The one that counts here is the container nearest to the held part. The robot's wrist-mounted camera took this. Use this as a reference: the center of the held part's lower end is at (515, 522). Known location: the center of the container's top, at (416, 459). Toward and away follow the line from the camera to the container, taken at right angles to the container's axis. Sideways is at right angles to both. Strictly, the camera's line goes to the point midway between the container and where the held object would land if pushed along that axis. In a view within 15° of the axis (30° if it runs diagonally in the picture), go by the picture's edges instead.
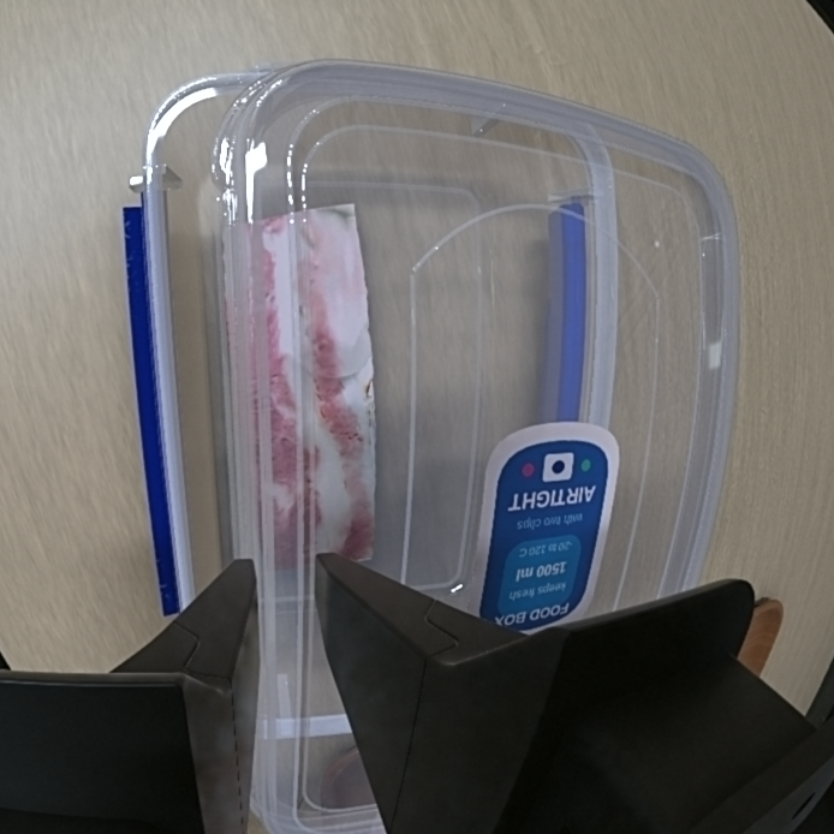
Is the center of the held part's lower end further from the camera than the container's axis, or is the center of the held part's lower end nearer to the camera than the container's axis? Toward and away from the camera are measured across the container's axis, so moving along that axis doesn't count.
Further
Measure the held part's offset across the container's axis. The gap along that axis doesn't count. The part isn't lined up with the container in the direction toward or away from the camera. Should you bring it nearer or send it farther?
Nearer
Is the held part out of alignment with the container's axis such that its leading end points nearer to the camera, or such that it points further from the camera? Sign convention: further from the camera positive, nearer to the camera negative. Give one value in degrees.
0
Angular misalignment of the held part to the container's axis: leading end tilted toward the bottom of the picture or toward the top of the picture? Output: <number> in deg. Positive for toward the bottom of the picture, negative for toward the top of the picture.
4
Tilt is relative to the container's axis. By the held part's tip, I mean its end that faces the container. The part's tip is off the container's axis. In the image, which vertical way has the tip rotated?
Down
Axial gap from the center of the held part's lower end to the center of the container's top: 18.7 mm
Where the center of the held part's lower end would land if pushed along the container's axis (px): (485, 495)
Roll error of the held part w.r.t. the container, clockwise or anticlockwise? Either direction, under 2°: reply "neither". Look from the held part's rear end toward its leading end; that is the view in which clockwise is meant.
neither
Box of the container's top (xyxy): [140, 79, 608, 742]
